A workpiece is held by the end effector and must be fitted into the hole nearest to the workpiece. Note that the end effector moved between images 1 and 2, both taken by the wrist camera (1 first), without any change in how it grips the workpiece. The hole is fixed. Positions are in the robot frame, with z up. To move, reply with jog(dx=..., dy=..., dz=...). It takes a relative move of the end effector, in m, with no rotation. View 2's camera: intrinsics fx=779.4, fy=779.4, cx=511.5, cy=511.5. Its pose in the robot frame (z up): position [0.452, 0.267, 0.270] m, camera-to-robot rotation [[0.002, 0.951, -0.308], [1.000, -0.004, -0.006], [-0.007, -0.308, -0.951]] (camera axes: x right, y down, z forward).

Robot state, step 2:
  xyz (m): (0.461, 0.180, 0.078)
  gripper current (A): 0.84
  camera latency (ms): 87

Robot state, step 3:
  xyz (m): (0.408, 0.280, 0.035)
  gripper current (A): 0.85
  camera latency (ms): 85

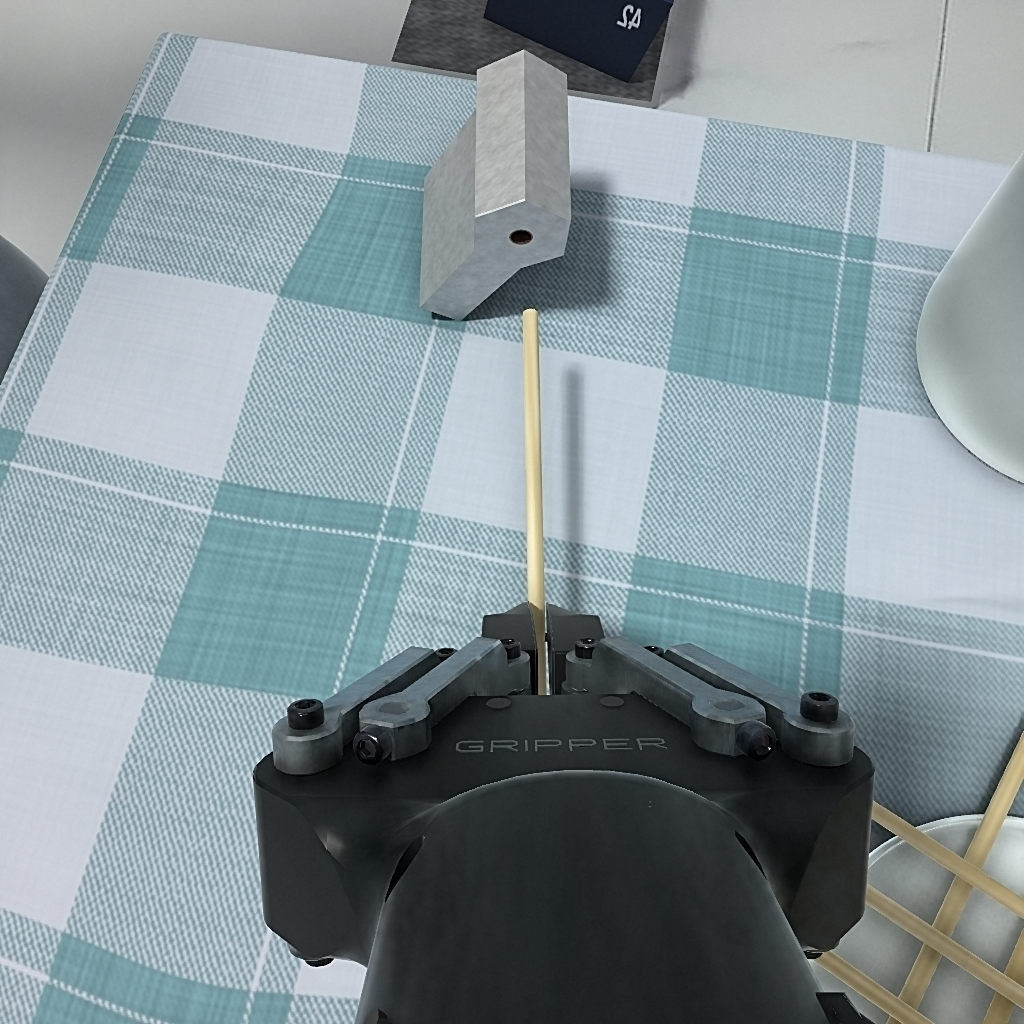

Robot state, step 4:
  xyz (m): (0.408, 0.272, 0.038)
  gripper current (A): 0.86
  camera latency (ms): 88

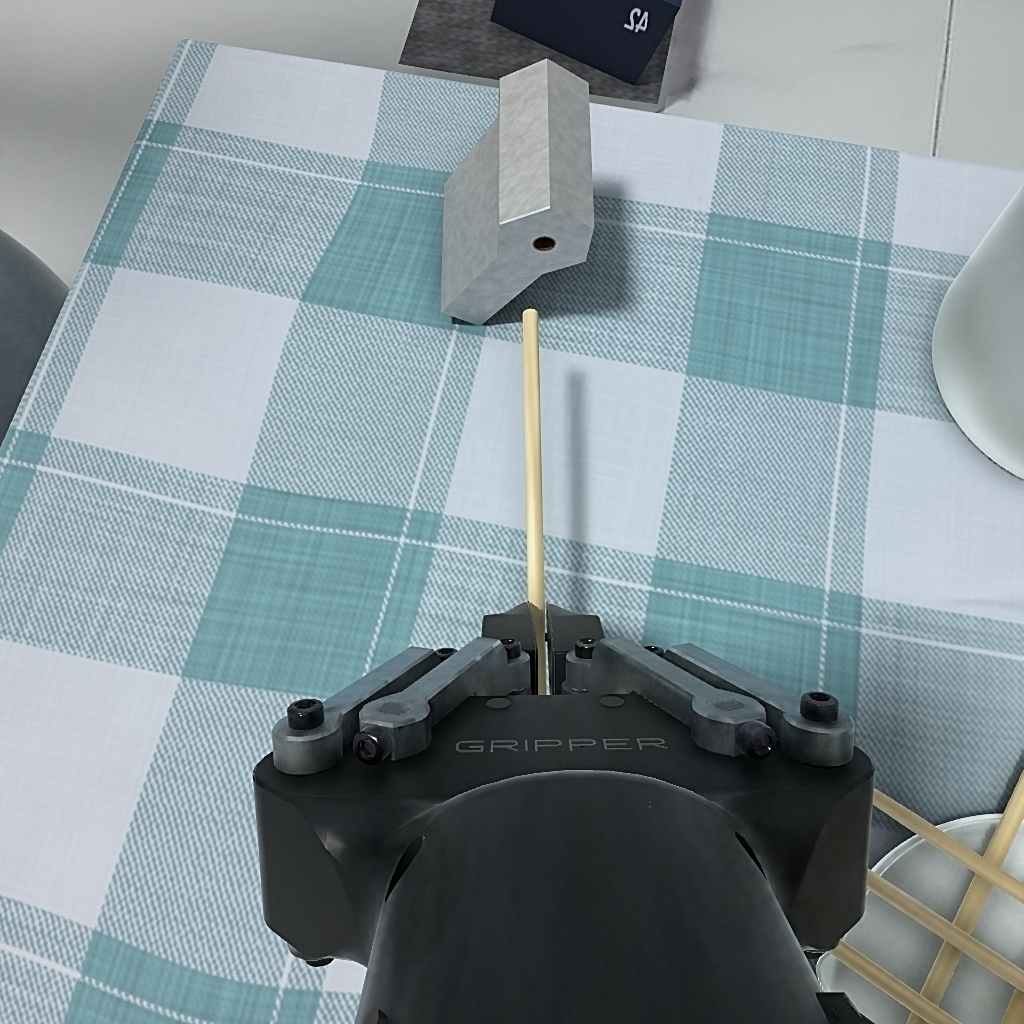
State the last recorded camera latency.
88 ms
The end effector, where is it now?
(0.408, 0.272, 0.038)
